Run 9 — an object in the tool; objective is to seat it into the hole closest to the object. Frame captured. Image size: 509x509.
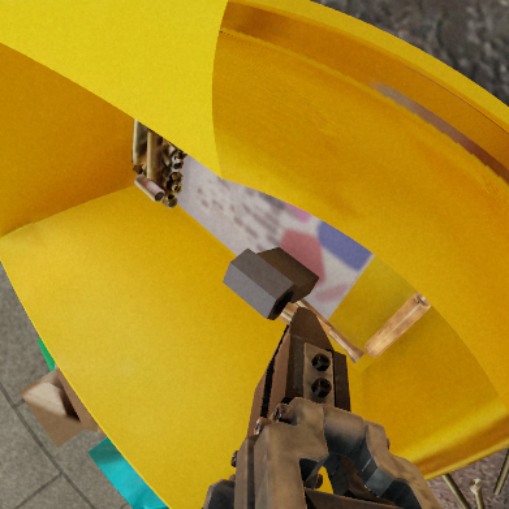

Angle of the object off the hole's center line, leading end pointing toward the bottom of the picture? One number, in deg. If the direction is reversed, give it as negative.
8
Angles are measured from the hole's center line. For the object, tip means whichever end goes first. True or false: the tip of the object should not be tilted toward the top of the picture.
False
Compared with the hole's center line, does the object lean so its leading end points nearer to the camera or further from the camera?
nearer
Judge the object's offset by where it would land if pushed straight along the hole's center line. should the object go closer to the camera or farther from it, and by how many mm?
closer to the camera, 3.4 mm
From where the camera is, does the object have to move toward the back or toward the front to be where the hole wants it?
front
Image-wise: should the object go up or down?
Up
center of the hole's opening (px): [283, 302]
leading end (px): [283, 310]
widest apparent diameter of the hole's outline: 30 px
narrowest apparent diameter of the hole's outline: 8 px
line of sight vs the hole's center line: 74°
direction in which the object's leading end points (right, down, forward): [-0.85, -0.53, 0.05]
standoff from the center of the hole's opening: 0.10 cm
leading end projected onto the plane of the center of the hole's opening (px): [281, 308]
